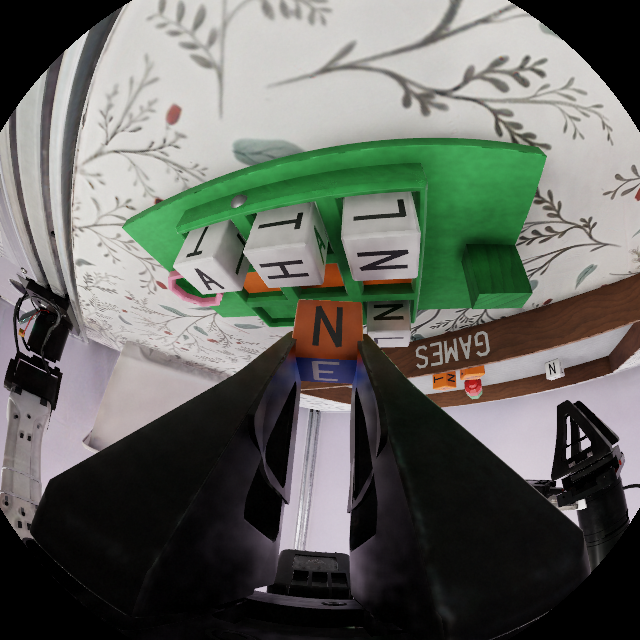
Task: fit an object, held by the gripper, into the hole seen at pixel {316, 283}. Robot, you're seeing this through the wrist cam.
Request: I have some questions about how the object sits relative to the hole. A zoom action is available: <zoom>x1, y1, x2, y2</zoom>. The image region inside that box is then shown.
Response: <zoom>180, 140, 450, 410</zoom>
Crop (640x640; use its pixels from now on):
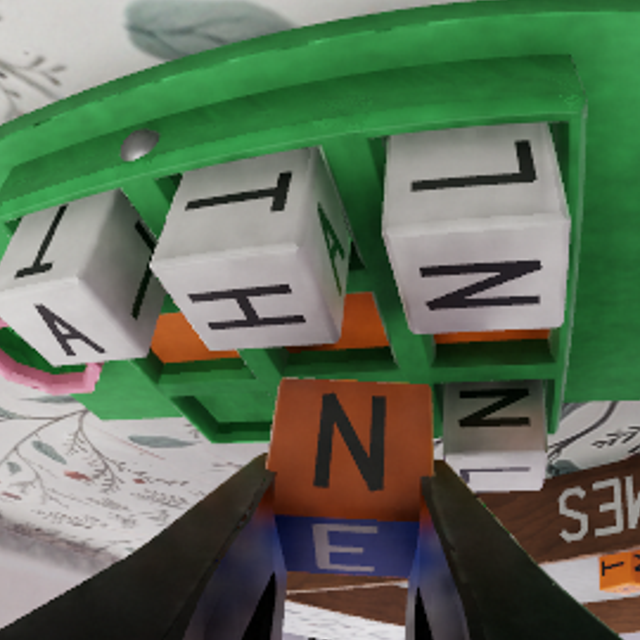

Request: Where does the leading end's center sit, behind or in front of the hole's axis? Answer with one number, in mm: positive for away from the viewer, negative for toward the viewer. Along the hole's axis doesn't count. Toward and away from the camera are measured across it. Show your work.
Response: Leading end at (355, 420), hole at (322, 339)
Gap along the axis ≈ 21.5 mm
Pushed straight in, it lands at (365, 301)
Its miss has a component of 42.7 px toward the viewer
Scale that way ≈ 3.41 px/mm
Offset = 42.7 / 3.41 = 12.5 mm
So: -12.5

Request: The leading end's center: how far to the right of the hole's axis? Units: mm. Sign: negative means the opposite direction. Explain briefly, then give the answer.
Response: Leading end at (355, 420), hole at (322, 339)
Gap along the axis ≈ 21.5 mm
Pushed straight in, it lands at (365, 301)
Its miss has a component of 38.4 px to the right
Scale that way ≈ 5.91 px/mm
Offset = 38.4 / 5.91 = 6.5 mm
So: 6.5

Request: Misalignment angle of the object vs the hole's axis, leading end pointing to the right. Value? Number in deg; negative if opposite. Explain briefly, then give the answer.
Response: Leading end at (355, 420)
20 mm back along its center line: (346, 549)
If it were straight, that would be at (342, 557)
The difference has a component of 2.4 px to the right
At about 7.79 px/mm, that's 2.4 / 7.79 = 0.3 mm
Its rear end leans asin(0.3 / 20) = 1° that way, so its leading end points to the left
So: -1

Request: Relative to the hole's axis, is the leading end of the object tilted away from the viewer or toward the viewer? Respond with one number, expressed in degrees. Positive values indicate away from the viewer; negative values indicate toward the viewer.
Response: 9

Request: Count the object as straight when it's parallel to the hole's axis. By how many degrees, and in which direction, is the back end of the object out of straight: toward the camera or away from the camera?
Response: 9°, toward the camera

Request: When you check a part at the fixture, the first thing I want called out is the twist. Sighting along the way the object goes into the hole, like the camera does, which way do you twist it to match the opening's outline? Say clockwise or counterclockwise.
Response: counterclockwise

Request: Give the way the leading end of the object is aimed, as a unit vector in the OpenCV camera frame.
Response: [0.07, -0.82, 0.57]

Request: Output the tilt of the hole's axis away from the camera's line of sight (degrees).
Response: 56

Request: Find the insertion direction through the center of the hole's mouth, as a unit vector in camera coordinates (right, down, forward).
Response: [0.10, -0.90, 0.43]

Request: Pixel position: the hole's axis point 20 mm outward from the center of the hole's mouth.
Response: (309, 441)
